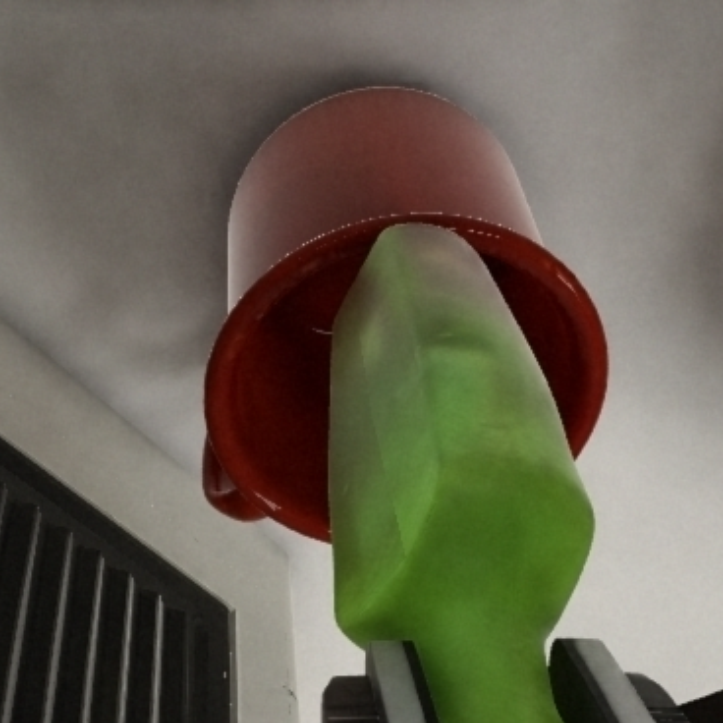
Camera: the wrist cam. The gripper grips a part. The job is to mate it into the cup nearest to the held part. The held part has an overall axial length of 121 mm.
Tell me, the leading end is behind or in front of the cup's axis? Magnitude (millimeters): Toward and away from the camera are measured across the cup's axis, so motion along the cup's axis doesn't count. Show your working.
Leading end at (406, 296), cup at (406, 409)
Gap along the axis ≈ 8.8 mm
Pushed straight in, it lands at (401, 272)
Its miss has a component of 134.4 px toward the viewer
Scale that way ≈ 3.88 px/mm
Offset = 134.4 / 3.88 = 34.6 mm
So: 34.6 mm in front
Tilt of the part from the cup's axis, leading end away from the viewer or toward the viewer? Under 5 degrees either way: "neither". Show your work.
If it were straight, the part would be seen about 33° from end-on
It's seen about 32° from end-on
Its rear end leans 33 - 32 = 1° toward the viewer, so its leading end points away from the viewer
So: neither
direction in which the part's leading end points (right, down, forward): [-0.05, -0.73, 0.68]
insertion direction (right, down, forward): [-0.06, -0.75, 0.66]
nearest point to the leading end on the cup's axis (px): (411, 434)
